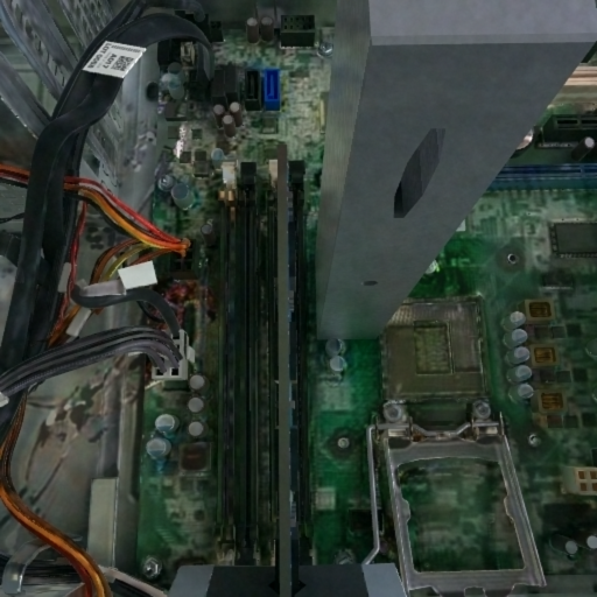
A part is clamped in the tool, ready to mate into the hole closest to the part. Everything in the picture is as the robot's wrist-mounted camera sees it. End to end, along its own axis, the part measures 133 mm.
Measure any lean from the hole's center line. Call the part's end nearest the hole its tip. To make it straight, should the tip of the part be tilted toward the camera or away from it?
The tip should be tilted 3.9° away from the camera.
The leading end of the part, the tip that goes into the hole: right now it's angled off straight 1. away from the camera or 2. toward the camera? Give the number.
2
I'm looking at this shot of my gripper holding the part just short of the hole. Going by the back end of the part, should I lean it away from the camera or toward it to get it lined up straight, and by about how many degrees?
Toward the camera, 3.9°
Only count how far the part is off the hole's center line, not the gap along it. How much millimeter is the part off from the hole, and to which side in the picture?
21.1 mm to the left
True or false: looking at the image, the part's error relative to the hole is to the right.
False
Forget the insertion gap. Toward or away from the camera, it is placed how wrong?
Too much toward the camera
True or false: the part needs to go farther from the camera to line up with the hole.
True
